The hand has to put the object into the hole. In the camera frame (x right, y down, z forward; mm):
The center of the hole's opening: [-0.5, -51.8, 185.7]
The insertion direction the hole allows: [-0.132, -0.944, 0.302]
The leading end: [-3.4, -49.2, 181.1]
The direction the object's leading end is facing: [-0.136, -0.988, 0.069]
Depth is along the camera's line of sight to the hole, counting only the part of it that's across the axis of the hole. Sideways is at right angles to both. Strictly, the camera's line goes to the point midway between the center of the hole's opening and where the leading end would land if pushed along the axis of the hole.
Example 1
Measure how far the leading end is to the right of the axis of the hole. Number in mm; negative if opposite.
-3.1
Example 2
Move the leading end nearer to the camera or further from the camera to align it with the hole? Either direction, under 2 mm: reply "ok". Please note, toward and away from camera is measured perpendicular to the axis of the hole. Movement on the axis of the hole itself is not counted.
Further
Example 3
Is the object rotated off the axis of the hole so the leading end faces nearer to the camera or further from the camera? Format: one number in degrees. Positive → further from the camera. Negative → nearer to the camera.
-14
